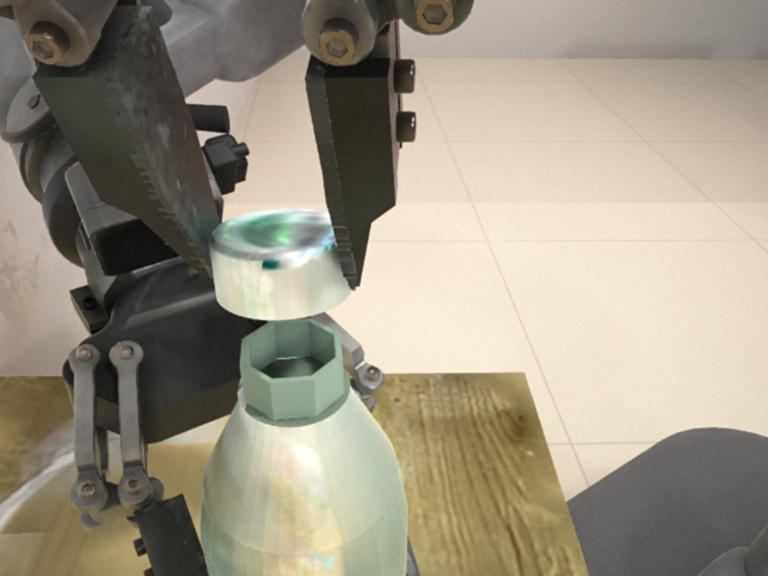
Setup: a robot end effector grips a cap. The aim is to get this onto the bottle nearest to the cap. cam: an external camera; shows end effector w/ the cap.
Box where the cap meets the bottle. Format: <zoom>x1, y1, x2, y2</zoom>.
<zoom>110, 180, 390, 460</zoom>
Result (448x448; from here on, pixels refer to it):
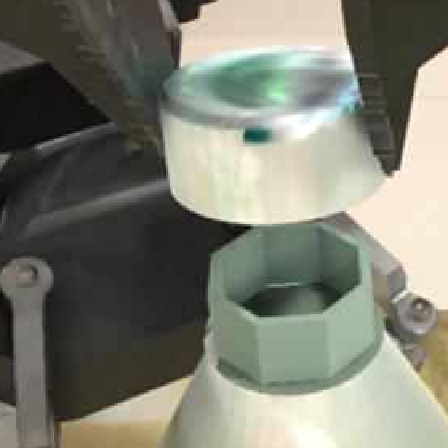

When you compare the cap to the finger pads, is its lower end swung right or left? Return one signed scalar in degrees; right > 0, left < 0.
0

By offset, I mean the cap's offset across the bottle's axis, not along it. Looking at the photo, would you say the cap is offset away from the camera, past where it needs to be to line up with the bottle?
Yes

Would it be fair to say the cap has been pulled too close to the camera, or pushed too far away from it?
pushed

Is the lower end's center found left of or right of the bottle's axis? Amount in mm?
left, 0.3 mm

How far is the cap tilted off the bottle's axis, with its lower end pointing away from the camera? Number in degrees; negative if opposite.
-9

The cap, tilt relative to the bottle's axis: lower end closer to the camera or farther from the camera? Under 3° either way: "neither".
closer

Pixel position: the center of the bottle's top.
(290, 268)

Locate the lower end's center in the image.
(280, 176)

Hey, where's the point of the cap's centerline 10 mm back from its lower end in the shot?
(275, 109)

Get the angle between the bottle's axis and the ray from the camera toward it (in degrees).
51°

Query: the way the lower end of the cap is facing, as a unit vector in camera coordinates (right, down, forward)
[0.01, 0.90, 0.43]

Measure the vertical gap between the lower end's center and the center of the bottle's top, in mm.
16.0 mm

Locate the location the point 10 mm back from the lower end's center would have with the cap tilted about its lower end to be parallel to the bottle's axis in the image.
(275, 114)

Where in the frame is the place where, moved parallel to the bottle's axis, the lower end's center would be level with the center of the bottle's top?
(287, 266)
